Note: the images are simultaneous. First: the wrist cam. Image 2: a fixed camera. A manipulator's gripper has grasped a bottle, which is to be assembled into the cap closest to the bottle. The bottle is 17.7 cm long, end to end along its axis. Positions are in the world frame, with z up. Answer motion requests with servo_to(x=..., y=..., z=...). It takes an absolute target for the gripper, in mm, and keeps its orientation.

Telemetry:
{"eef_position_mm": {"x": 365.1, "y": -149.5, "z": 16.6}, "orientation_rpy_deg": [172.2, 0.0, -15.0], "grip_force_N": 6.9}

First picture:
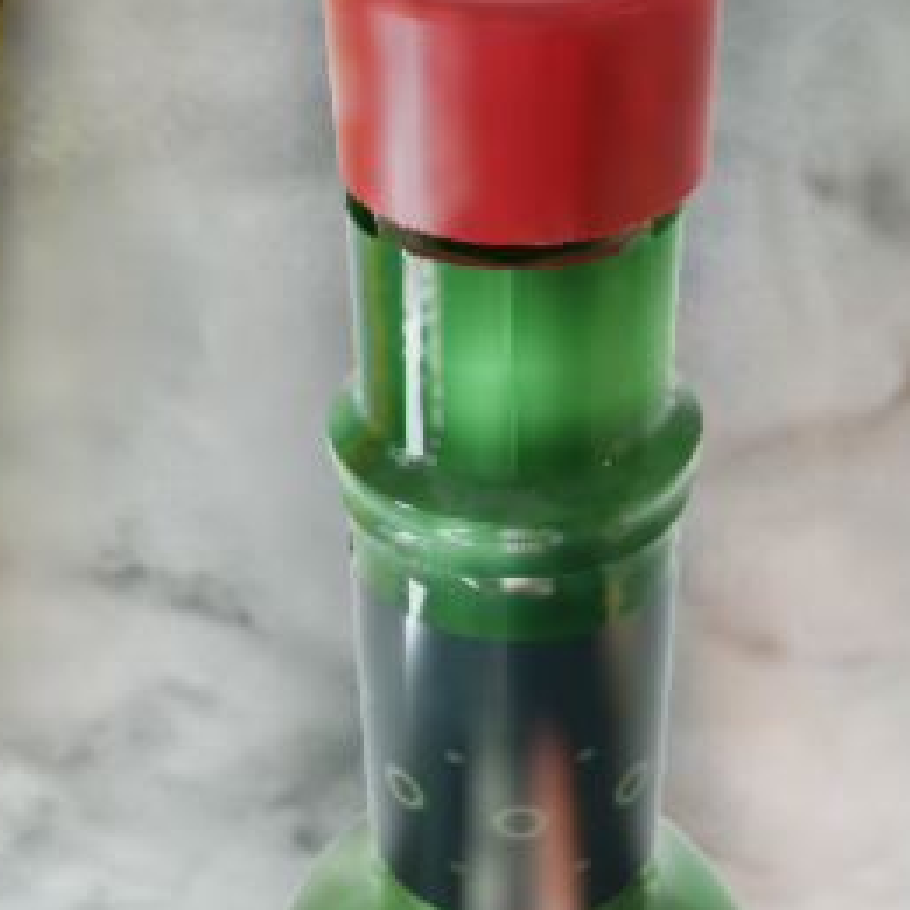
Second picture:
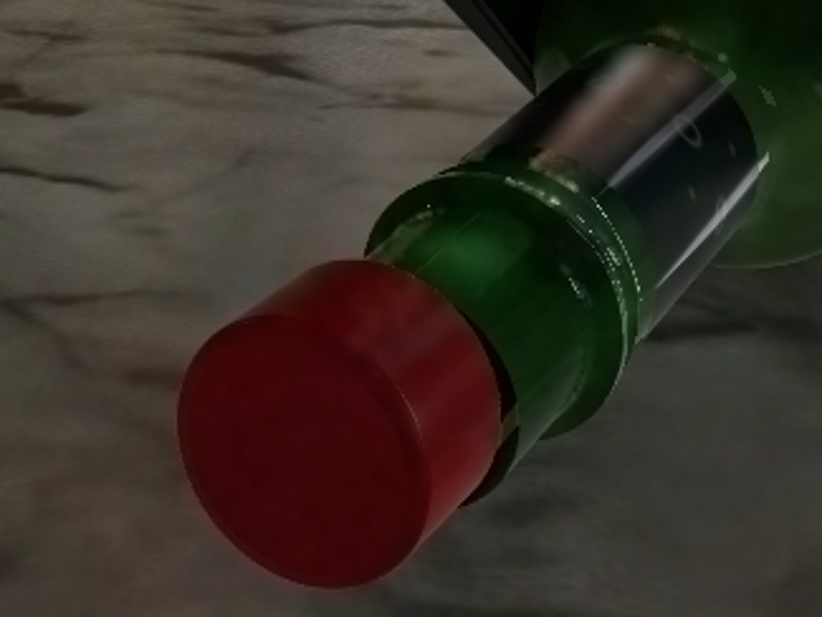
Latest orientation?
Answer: [172.2, 0.0, -15.0]
